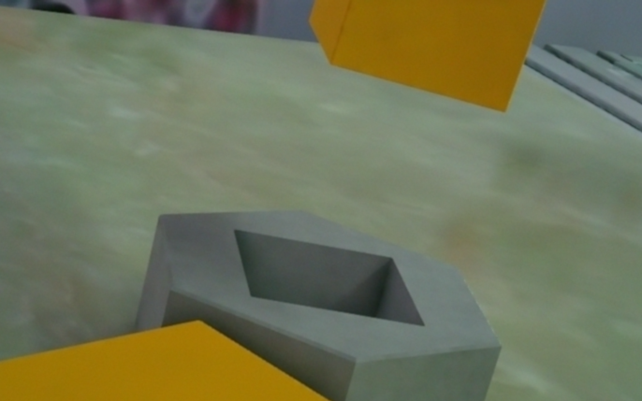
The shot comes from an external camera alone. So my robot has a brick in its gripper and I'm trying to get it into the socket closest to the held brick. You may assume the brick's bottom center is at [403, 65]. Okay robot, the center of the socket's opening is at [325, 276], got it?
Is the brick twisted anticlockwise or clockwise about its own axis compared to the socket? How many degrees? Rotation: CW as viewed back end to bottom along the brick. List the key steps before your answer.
Across its bottom, its midline runs from [318, 42] to [486, 88]
Matched to the socket, that would run from [318, 42] to [485, 87]
So it's rolled about 2° clockwise
=> 2° clockwise
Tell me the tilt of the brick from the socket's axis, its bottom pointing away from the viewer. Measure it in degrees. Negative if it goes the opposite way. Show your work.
If it were straight, the brick would be seen about 77° from end-on
It's seen about 79° from end-on
Its back end leans 79 - 77 = 2° away from the viewer, so its bottom points toward the viewer
=> -2
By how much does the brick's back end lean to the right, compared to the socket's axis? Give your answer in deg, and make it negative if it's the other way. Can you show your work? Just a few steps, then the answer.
Bottom at [403, 65]
10 mm back along its center line: [421, 11]
If it were straight, that would be at [418, 10]
The difference has a component of 3.1 px to the right
At about 5.75 px/mm, that's 3.1 / 5.75 = 0.5 mm
Its back end leans asin(0.5 / 10) = 3° that way, so its bottom points to the left
=> 3
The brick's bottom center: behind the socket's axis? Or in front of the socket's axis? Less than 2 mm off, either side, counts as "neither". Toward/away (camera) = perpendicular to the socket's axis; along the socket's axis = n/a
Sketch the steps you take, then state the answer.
Bottom at [403, 65], socket at [325, 276]
Gap along the axis ≈ 43.8 mm
Pushed straight in, it lands at [342, 289]
Its miss has a component of 8.3 px toward the viewer
Scale that way ≈ 1.89 px/mm
Offset = 8.3 / 1.89 = 4.4 mm
=> In front
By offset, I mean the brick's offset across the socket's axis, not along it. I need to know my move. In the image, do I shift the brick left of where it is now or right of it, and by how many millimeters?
Left of it, 3.6 mm
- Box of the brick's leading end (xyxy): [308, 21, 506, 113]
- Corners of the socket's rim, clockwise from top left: [233, 228], [392, 257], [425, 326], [250, 296]
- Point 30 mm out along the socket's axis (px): [365, 127]
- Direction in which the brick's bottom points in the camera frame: [-0.29, 0.89, 0.34]
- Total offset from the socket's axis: 5.7 mm
